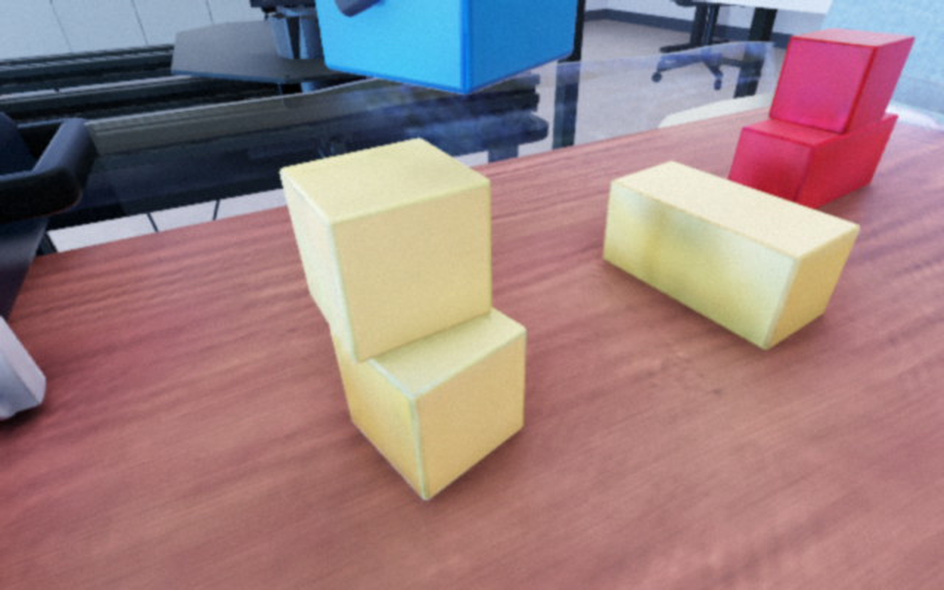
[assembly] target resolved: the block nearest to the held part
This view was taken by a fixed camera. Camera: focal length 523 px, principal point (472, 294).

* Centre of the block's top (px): (381, 172)
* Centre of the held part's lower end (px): (452, 62)
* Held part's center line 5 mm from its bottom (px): (451, 28)
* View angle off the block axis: 69.3°
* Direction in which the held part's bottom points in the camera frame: [0.01, 0.81, 0.59]
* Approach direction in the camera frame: [0.03, 0.82, 0.57]
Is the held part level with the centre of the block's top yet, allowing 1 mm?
No
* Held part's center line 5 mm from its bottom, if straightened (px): (450, 28)
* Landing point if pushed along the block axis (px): (457, 171)
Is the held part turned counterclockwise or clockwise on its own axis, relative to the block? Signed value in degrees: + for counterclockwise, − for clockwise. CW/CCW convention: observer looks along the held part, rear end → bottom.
21.9
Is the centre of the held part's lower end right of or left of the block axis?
Right
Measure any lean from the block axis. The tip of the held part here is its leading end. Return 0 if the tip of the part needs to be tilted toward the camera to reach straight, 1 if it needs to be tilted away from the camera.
0
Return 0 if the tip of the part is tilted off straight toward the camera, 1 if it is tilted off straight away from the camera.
1
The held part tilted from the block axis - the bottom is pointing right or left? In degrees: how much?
Left, 0.8°
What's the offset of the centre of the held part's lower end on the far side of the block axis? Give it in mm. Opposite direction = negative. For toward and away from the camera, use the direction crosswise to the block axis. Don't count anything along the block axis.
-2.5
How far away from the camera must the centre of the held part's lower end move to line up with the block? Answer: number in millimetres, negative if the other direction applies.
2.5
